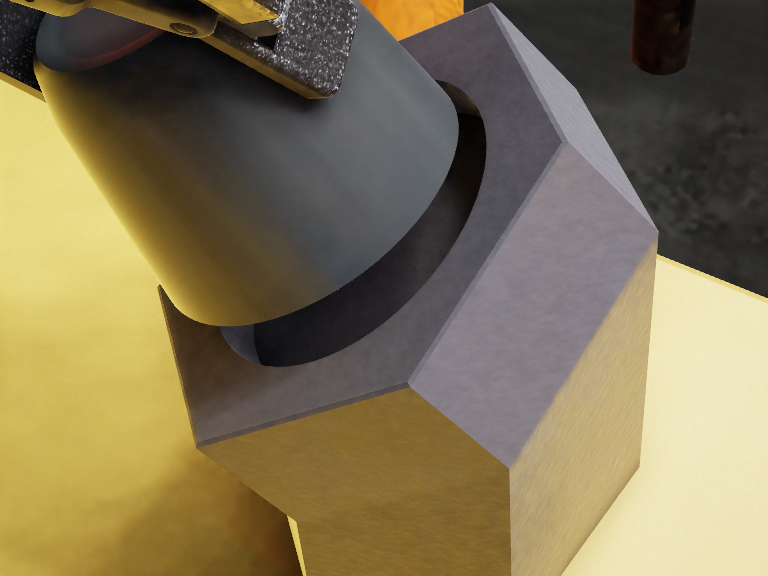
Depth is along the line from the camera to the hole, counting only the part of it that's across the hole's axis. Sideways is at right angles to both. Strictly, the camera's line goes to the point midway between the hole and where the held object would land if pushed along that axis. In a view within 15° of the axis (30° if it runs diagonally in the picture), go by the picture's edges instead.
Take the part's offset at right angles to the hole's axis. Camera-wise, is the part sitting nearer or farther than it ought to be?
farther

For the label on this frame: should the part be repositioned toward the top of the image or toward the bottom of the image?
Top

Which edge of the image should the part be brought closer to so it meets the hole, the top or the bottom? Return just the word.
top

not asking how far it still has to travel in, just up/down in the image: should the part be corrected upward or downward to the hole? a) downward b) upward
b

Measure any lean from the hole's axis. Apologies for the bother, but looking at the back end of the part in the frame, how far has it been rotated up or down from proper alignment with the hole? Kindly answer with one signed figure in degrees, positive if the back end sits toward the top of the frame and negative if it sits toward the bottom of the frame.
+9°
